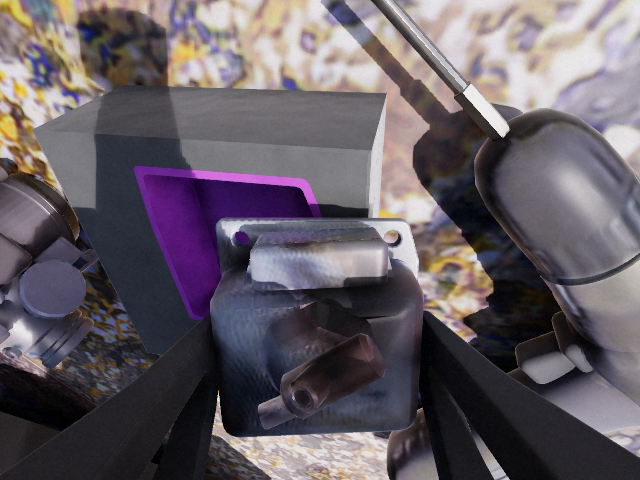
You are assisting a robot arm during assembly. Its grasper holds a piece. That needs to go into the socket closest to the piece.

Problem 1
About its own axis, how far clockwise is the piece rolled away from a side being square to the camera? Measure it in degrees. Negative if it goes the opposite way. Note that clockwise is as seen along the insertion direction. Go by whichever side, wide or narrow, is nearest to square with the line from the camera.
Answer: 2
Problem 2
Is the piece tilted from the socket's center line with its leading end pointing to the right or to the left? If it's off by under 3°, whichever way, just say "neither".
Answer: Left
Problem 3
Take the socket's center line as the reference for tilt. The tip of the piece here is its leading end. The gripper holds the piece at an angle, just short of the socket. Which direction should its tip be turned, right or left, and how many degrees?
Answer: Right, 4 degrees
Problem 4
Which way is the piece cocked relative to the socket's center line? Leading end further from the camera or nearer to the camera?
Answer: Further
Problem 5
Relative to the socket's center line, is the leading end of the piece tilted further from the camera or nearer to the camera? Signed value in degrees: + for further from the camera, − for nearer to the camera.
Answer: 25
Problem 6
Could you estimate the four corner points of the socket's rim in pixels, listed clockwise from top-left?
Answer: [138, 173], [321, 188], [327, 336], [190, 314]
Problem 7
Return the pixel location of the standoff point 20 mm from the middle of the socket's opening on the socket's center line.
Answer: [220, 304]
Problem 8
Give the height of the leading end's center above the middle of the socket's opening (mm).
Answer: 20.2 mm
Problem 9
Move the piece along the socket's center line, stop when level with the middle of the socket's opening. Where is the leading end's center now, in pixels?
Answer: [333, 278]
